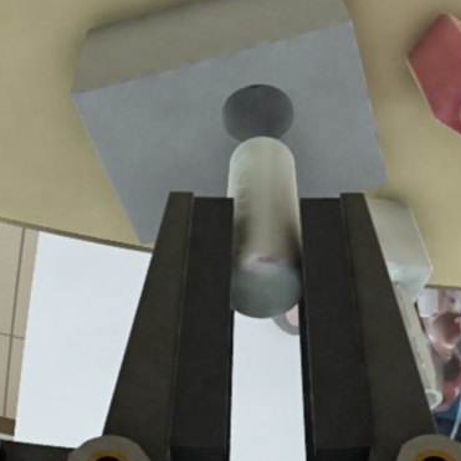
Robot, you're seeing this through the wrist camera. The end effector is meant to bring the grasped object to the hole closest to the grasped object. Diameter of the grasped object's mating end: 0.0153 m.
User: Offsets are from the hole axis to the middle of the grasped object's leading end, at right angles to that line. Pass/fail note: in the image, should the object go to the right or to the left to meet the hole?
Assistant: To the right

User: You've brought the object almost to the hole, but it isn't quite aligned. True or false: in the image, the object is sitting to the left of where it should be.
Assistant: True

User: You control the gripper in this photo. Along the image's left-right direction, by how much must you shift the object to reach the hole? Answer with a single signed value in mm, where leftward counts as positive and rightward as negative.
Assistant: -0.6 mm

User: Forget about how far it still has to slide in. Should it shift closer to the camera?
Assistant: Yes

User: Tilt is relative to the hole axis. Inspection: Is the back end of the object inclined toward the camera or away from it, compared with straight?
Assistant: The back end is inclined 8° toward the camera.

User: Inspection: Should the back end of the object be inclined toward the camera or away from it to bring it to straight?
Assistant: The back end should be inclined 8° away from the camera.

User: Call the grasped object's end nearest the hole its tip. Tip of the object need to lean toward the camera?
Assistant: Yes

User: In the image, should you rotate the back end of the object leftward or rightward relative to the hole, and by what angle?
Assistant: Rightward, 3°
